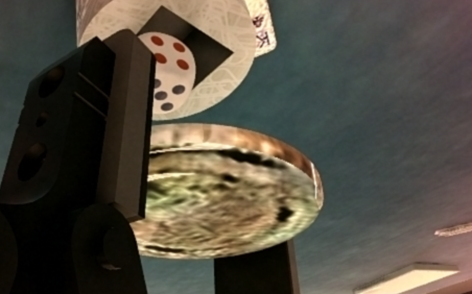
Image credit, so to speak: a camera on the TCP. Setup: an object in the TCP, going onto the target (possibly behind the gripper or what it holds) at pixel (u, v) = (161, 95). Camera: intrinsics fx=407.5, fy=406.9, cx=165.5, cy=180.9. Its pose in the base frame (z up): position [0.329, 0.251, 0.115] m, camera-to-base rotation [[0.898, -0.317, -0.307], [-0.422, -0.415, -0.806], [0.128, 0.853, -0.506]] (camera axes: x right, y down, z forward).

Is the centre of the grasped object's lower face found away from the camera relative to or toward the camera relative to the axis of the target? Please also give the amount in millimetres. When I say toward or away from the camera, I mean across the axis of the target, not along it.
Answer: Toward, 3.5 mm

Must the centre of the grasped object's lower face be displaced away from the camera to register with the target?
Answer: Yes

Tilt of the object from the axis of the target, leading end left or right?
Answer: Right

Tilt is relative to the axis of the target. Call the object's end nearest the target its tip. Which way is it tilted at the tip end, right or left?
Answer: right

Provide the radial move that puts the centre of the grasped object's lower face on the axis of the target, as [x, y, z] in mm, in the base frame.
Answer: [-3.0, -2.7, 0.0]

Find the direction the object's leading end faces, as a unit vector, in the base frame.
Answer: [0.15, -0.06, -0.99]
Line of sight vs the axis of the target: 48 degrees
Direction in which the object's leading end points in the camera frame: [0.03, -0.87, 0.50]
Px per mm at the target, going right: 3.5
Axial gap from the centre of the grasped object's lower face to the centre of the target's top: 37.3 mm
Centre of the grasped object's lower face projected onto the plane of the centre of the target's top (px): (166, 86)
